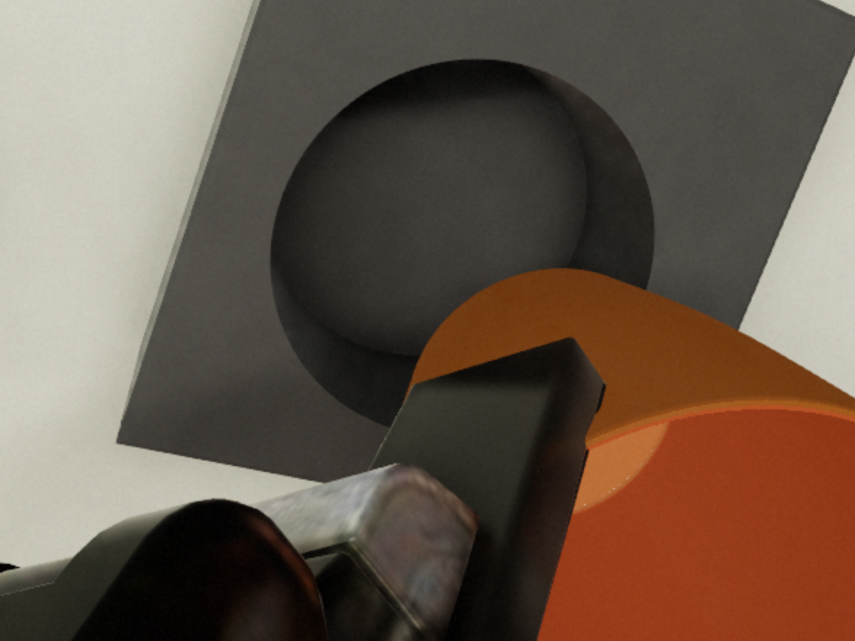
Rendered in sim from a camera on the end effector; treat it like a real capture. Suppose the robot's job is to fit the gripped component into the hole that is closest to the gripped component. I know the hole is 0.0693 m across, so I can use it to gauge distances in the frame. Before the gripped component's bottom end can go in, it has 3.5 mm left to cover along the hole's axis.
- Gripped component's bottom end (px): (547, 398)
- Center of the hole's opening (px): (473, 257)
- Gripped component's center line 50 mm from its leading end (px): (626, 563)
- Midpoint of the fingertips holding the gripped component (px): (684, 566)
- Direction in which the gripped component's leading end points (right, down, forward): [-0.22, -0.28, 0.93]
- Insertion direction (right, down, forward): [-0.30, -0.26, 0.92]
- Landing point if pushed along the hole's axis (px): (541, 390)

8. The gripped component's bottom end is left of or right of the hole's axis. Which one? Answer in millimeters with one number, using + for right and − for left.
12.4

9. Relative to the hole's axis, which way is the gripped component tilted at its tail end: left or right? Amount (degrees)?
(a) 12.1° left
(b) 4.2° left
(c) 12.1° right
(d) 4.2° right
b

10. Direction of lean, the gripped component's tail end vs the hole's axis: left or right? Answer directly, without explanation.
Left

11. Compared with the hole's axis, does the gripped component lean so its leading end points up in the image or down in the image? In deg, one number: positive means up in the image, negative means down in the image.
1.0

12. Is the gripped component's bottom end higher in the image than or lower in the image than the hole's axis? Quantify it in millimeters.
Lower, 27.4 mm

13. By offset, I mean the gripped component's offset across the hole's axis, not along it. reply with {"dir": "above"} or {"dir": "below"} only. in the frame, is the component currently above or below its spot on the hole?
{"dir": "below"}
